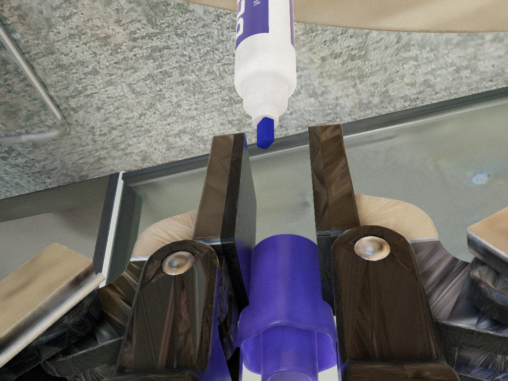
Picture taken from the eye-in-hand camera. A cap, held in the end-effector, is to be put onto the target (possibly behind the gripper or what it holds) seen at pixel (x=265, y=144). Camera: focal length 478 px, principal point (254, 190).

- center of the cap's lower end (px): (286, 258)
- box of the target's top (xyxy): [255, 138, 275, 151]
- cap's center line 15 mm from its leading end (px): (287, 317)
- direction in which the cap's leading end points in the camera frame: [0.03, -0.65, 0.76]
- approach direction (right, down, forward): [0.01, -0.86, 0.51]
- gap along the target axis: 32.4 mm
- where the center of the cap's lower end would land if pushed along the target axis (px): (283, 138)
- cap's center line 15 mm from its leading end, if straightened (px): (287, 328)

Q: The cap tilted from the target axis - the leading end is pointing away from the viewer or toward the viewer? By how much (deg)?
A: 19° away

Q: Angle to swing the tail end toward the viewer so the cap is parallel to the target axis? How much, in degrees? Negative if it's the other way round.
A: -19

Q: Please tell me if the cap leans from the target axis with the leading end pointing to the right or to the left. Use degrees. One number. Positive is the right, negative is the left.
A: 0

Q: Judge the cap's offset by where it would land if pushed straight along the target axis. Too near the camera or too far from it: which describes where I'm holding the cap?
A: Too near the camera.

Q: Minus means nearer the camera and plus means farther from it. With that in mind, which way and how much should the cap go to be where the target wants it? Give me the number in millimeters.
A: +2.8 mm
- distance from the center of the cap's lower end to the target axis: 5.3 mm
